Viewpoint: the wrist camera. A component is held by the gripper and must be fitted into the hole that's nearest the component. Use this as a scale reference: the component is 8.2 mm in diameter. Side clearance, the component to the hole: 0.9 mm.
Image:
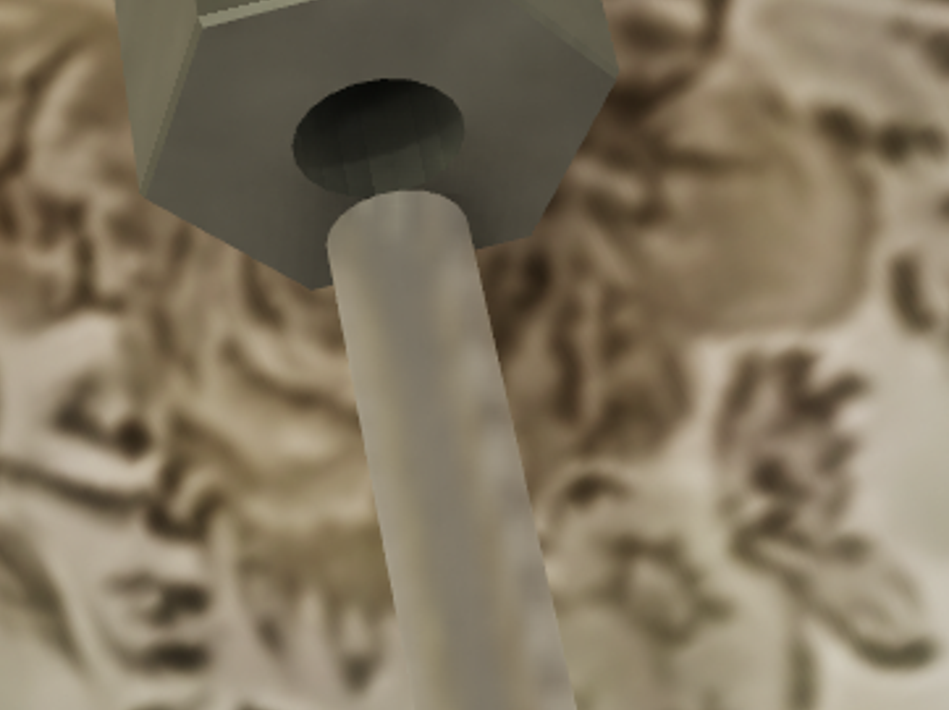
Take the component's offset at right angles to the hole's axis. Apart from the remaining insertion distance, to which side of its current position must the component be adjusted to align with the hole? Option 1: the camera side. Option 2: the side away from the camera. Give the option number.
1

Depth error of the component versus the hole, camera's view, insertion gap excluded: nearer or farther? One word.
farther
